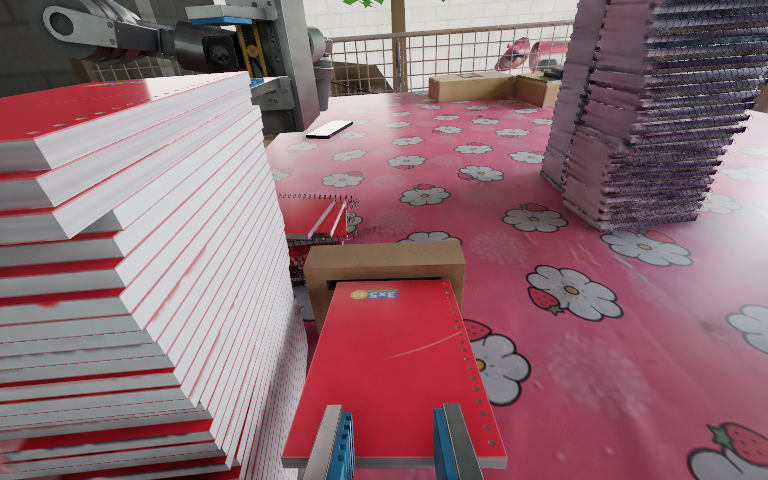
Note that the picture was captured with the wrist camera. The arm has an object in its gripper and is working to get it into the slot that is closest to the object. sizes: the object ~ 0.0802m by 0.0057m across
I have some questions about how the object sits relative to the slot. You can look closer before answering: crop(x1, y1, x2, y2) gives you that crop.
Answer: crop(270, 190, 560, 480)
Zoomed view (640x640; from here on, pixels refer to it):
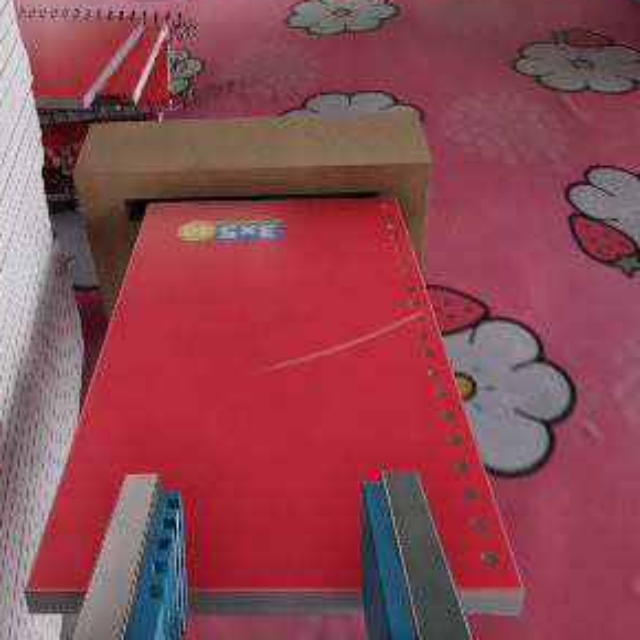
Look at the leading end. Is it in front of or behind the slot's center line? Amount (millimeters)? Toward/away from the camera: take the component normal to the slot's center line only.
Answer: In front, 2 mm
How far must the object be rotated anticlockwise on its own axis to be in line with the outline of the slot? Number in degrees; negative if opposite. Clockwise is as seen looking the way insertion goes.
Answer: 1
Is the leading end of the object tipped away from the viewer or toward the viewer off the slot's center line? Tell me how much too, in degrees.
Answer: Away, 10 degrees
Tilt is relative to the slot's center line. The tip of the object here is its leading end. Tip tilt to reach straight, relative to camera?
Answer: 10° toward the camera.
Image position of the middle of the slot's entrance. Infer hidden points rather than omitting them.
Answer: (251, 206)
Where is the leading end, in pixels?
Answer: (271, 208)
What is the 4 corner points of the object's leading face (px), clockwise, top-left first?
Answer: (148, 202), (396, 197), (395, 213), (150, 218)
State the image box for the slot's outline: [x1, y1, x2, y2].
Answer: [123, 191, 379, 221]
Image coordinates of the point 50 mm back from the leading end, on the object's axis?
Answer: (271, 302)
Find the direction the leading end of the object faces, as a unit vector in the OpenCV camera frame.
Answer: [0.03, -0.37, 0.93]
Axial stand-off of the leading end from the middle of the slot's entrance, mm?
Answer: 3 mm
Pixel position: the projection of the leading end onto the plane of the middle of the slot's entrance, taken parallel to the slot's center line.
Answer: (271, 201)
